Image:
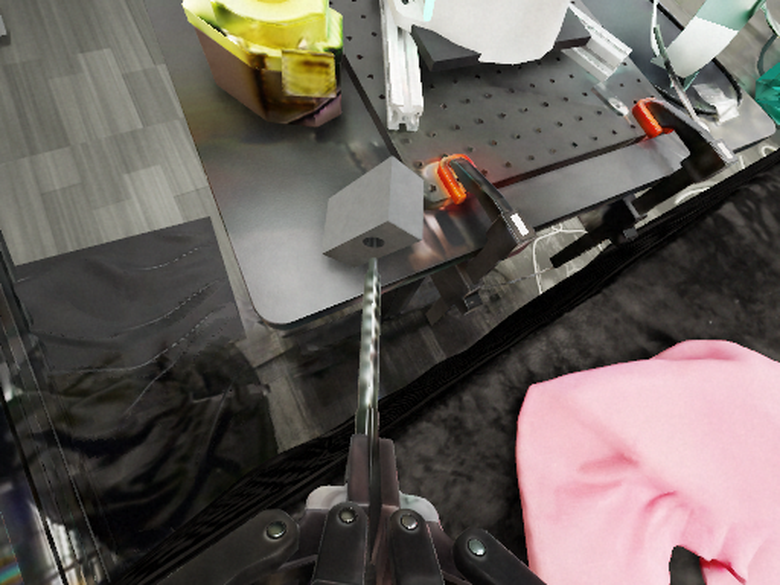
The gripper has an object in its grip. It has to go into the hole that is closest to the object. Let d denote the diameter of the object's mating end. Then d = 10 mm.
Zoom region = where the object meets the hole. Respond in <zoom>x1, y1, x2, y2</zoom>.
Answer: <zoom>260, 180, 420, 340</zoom>
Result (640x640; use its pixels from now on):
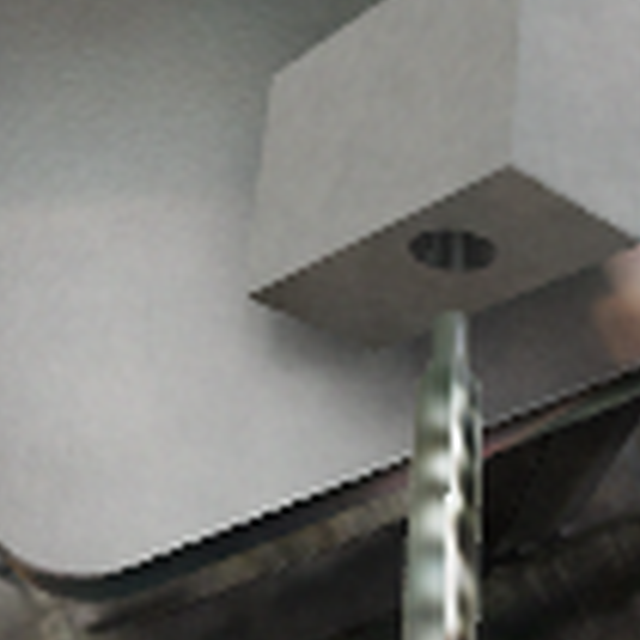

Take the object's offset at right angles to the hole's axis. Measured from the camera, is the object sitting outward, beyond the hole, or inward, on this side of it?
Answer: Outward

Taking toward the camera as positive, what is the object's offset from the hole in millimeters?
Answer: -4 mm

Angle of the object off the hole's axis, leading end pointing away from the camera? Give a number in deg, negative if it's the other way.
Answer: +15

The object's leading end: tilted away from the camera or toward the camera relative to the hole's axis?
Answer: away

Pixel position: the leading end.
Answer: [450, 323]

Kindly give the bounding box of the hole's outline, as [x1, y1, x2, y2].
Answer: [408, 228, 497, 271]

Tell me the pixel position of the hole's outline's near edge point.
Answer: [454, 229]

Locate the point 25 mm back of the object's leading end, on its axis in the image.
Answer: [445, 451]

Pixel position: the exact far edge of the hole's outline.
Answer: [451, 271]

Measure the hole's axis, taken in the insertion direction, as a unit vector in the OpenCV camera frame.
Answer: [0.05, -0.94, 0.34]

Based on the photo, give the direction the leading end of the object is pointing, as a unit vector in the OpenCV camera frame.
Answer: [0.00, -0.82, 0.57]

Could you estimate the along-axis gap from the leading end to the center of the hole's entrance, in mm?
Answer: 11

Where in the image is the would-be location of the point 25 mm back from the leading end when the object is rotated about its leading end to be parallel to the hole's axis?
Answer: [439, 471]

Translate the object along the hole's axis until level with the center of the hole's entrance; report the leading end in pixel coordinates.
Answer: [455, 261]
